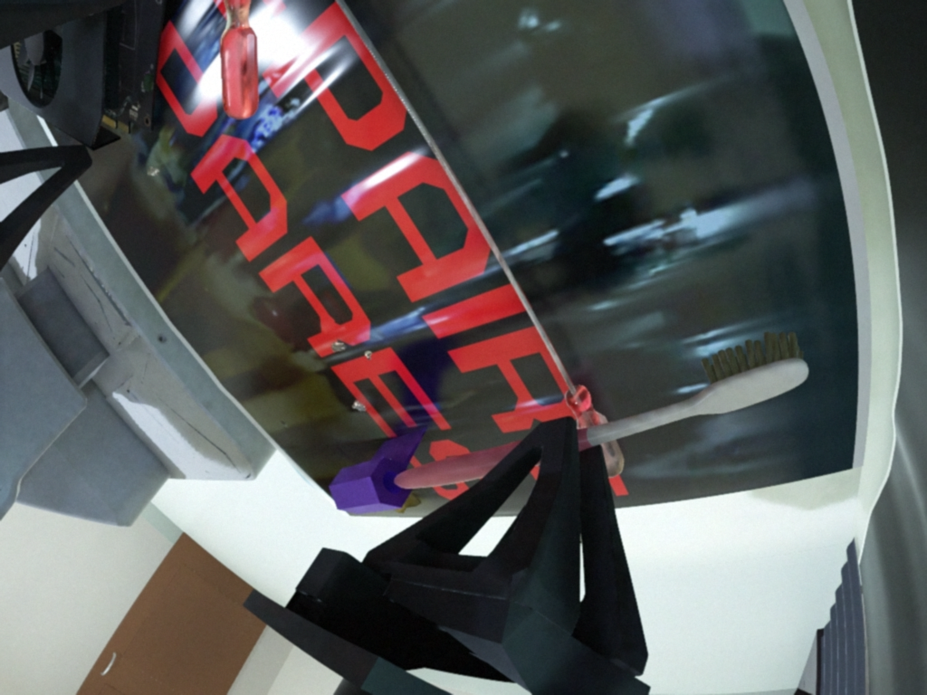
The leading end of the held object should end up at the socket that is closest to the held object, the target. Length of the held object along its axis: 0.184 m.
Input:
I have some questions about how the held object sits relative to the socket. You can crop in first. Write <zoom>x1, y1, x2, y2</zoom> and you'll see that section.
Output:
<zoom>330, 420, 460, 550</zoom>
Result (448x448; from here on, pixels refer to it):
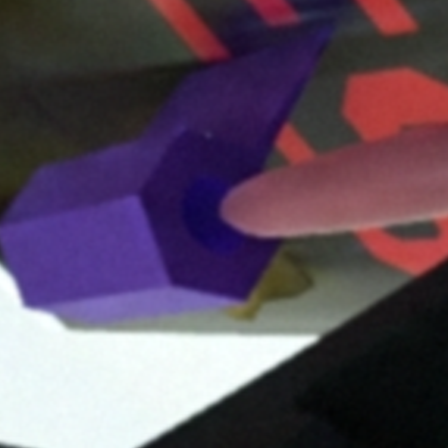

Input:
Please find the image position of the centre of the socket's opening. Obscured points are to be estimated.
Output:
(215, 215)

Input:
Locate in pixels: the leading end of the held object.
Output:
(227, 213)

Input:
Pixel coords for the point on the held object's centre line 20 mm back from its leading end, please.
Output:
(313, 196)

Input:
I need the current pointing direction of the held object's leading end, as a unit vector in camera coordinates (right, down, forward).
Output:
[-0.69, 0.34, 0.65]

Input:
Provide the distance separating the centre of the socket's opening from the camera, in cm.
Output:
24.0 cm

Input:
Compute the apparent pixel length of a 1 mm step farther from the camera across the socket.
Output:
5.3

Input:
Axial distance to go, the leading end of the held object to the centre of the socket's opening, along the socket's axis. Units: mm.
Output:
9 mm

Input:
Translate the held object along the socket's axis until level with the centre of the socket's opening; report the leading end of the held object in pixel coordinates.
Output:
(192, 221)

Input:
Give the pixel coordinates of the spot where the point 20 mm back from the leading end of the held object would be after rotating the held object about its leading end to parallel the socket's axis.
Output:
(317, 193)

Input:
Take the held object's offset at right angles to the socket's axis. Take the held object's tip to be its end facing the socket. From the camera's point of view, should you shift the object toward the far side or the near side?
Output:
The far side

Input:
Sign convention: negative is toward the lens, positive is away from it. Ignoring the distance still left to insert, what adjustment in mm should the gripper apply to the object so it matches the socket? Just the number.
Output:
4

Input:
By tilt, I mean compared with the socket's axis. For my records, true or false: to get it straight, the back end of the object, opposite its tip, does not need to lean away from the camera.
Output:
False

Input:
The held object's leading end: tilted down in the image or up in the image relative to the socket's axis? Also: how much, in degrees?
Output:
1 degree up
